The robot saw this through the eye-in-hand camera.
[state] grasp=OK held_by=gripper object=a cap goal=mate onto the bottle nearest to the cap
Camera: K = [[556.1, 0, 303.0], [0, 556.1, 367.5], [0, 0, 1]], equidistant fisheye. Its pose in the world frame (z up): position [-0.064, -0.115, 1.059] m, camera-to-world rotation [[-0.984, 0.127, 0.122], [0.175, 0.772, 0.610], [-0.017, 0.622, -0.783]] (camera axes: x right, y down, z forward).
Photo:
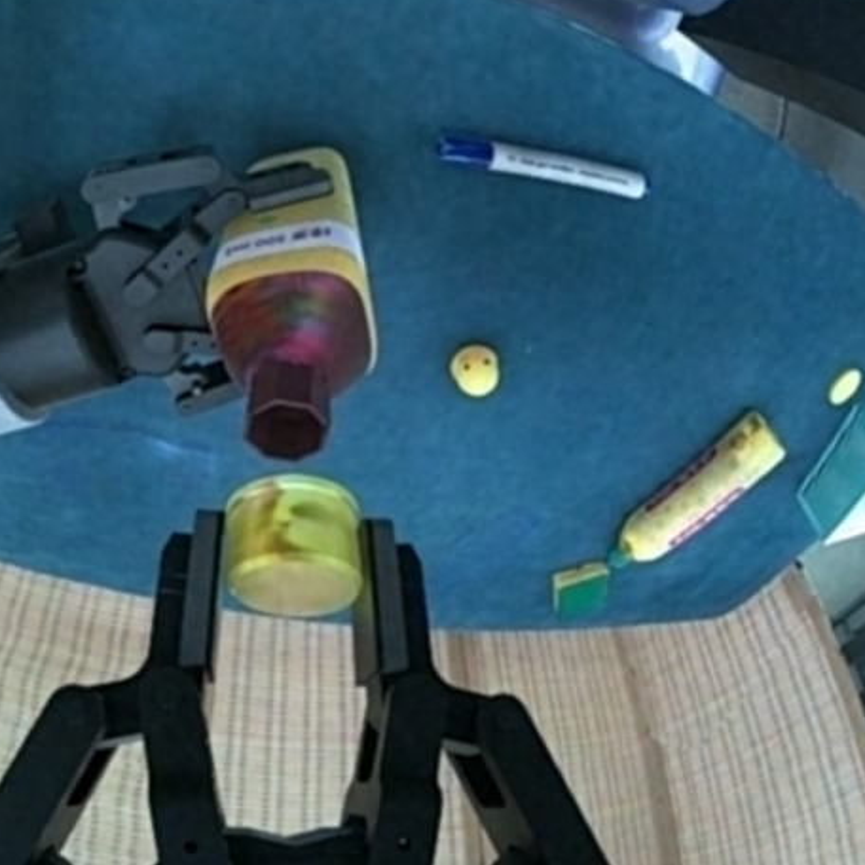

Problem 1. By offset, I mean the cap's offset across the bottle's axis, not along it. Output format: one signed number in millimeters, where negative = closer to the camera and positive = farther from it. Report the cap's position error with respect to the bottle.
-6.4
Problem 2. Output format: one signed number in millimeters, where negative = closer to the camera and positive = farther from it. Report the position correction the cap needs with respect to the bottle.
6.4
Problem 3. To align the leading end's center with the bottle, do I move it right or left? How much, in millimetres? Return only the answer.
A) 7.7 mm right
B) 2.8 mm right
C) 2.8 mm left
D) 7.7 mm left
C
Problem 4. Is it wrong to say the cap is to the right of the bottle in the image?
No
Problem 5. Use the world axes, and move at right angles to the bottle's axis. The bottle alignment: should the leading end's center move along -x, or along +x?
+x
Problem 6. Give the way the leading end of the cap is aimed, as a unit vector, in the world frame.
[0.03, -0.03, -1.00]
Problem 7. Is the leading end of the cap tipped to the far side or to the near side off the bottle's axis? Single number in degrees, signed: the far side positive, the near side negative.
-1
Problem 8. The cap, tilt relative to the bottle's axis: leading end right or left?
left
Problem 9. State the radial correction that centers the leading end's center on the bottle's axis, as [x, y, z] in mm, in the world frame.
[4.1, 5.6, 0.0]
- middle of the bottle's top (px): (285, 433)
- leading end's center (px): (292, 512)
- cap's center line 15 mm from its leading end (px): (292, 563)
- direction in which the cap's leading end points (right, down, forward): [-0.02, -0.64, 0.76]
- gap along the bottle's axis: 34.9 mm
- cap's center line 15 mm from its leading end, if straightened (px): (290, 562)
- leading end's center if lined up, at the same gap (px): (280, 526)
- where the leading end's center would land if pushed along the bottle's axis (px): (295, 418)
